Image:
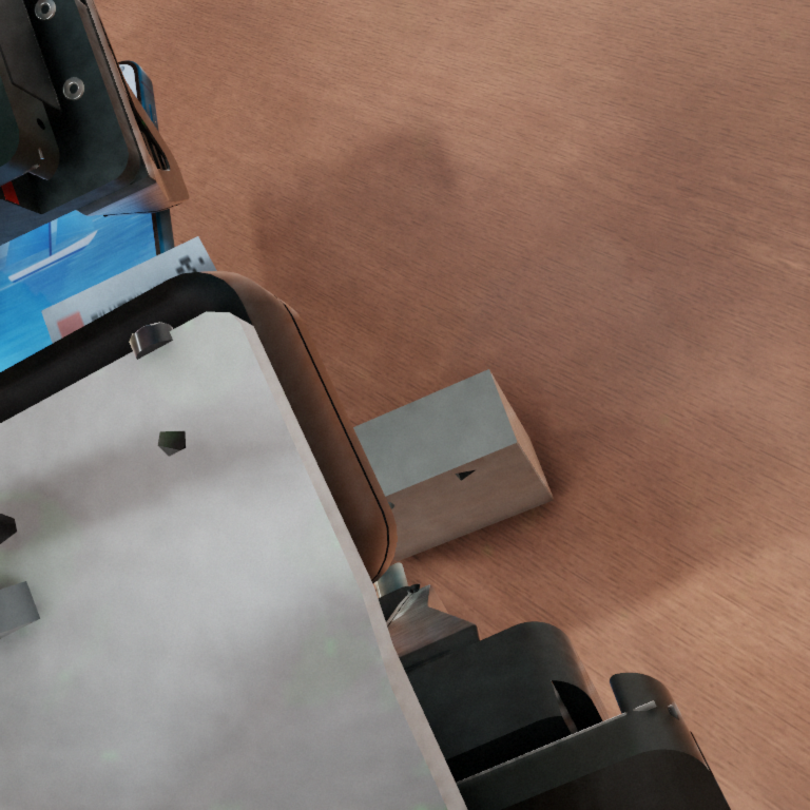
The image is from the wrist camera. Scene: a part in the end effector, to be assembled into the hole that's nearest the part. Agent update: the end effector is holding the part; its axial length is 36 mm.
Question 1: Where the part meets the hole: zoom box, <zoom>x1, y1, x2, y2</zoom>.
<zoom>300, 500, 450, 650</zoom>
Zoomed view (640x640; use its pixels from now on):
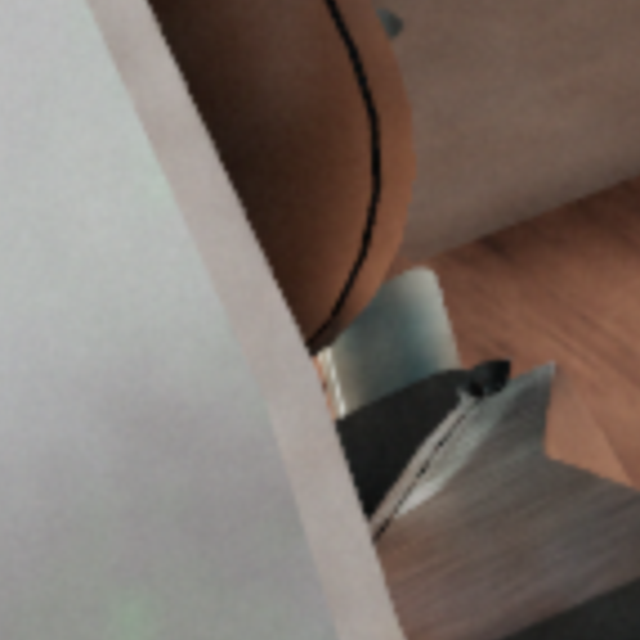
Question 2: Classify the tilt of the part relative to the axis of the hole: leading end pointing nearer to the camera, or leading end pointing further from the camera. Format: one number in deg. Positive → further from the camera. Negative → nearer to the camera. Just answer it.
13
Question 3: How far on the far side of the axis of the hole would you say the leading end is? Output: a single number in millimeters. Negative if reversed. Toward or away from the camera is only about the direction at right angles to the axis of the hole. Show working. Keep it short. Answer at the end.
Leading end at (372, 297), hole at (310, 51)
Gap along the axis ≈ 15.4 mm
Pushed straight in, it lands at (309, 65)
Its miss has a component of 13.2 px further from the camera
Scale that way ≈ 5.85 px/mm
Offset = 13.2 / 5.85 = 2.3 mm
=> 2.3
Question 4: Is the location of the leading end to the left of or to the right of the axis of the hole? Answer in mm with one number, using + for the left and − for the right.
0.3
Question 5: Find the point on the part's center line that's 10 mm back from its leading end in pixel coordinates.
(411, 442)
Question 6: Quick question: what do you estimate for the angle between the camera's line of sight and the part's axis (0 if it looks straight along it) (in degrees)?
60
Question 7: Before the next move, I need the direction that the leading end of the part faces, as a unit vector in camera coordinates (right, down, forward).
[-0.25, -0.72, 0.65]
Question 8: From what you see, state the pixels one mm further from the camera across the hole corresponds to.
5.9
